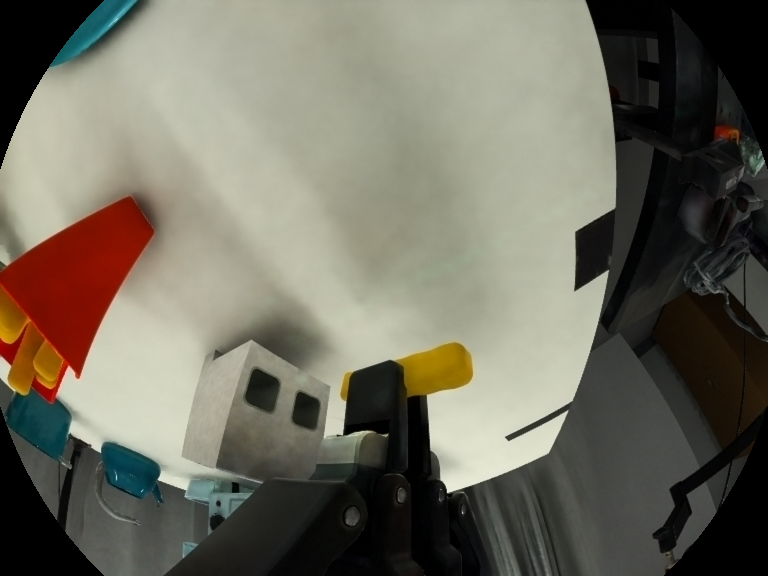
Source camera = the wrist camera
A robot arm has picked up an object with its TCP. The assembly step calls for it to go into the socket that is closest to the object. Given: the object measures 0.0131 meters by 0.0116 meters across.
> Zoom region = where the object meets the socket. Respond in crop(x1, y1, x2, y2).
crop(190, 240, 440, 490)
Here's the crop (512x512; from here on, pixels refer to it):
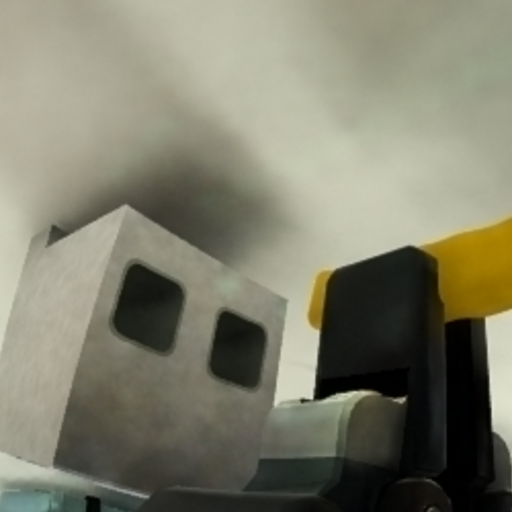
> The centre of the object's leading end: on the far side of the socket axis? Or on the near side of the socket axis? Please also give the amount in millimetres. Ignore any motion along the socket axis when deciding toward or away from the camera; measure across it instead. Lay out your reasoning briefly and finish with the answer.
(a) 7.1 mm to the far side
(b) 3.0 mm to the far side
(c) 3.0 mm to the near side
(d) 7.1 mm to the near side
Leading end at [323, 307], socket at [238, 350]
Gap along the axis ≈ 24.9 mm
Pushed straight in, it lands at [243, 325]
Its miss has a component of 9.7 px to the far side
Scale that way ≈ 3.28 px/mm
Offset = 9.7 / 3.28 = 3.0 mm
Answer: b
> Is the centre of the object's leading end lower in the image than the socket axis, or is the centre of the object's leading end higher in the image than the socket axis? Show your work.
Leading end at [323, 307], socket at [238, 350]
Gap along the axis ≈ 24.9 mm
Pushed straight in, it lands at [243, 325]
Its miss has a component of 23.5 px toward the top of the picture
Scale that way ≈ 4.35 px/mm
Offset = 23.5 / 4.35 = 5.4 mm
Answer: Higher
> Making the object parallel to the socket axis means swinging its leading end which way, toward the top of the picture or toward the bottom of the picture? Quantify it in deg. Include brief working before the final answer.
Leading end at [323, 307]
30 mm back along its center line: [450, 280]
If it were straight, that would be at [451, 273]
The difference has a component of 6.4 px toward the bottom of the picture
At about 5.7 px/mm, that's 6.4 / 5.7 = 1.1 mm
Its tail end leans asin(1.1 / 30) = 2° that way, so its leading end points toward the top of the picture
Answer: Down, 2°
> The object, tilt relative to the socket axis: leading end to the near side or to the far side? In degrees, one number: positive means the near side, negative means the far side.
-2
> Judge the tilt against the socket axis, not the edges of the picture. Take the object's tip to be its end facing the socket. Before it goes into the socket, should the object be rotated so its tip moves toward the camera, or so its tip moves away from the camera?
It should be rotated so its tip moves toward the camera.
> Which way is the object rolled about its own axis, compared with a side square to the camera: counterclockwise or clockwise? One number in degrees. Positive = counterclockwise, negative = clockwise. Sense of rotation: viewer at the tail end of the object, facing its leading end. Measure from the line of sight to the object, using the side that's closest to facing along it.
-30
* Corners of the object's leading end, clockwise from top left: [310, 272], [343, 292], [335, 342], [300, 324]
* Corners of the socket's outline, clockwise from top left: [220, 306], [267, 329], [257, 392], [207, 373]
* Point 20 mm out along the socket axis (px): [302, 339]
